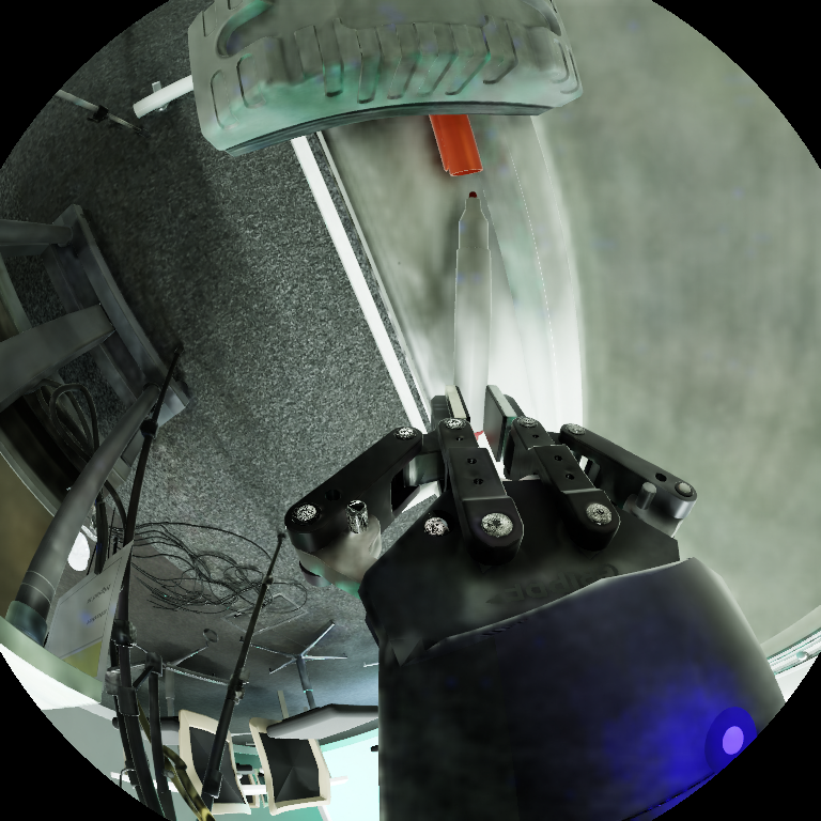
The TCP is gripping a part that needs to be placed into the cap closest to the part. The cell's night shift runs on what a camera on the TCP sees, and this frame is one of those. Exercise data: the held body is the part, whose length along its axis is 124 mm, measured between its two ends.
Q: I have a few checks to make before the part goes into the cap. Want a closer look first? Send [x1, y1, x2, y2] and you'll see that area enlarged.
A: [420, 140, 530, 250]
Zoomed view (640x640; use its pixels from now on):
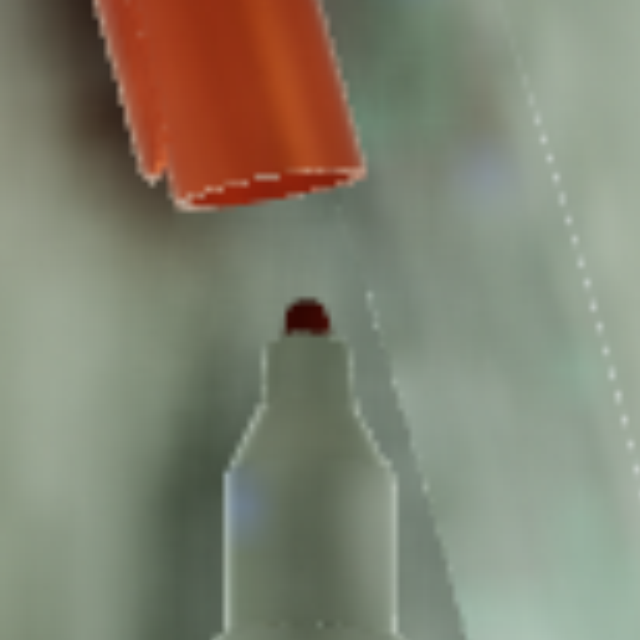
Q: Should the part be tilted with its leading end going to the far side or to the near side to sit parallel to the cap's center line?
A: Near side
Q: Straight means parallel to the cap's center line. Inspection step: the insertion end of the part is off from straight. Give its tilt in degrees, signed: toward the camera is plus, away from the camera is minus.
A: -16°
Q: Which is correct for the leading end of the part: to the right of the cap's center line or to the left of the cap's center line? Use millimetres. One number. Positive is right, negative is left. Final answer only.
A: 0.6
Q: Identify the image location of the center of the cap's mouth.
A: (271, 188)
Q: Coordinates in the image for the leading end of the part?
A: (306, 301)
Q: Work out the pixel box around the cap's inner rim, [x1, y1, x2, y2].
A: [187, 170, 355, 206]
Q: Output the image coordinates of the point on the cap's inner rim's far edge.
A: (274, 198)
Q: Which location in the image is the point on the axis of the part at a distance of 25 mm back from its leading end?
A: (310, 581)
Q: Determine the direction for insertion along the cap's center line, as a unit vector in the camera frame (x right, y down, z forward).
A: [-0.24, -0.83, -0.51]
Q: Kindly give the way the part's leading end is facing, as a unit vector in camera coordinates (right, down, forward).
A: [0.00, -0.95, -0.31]
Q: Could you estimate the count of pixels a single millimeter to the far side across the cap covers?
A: 1.6
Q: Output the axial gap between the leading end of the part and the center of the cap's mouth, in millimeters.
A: 10.3 mm
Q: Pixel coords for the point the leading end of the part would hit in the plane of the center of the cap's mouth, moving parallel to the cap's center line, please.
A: (278, 187)
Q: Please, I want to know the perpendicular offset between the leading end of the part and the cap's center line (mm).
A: 0.6 mm
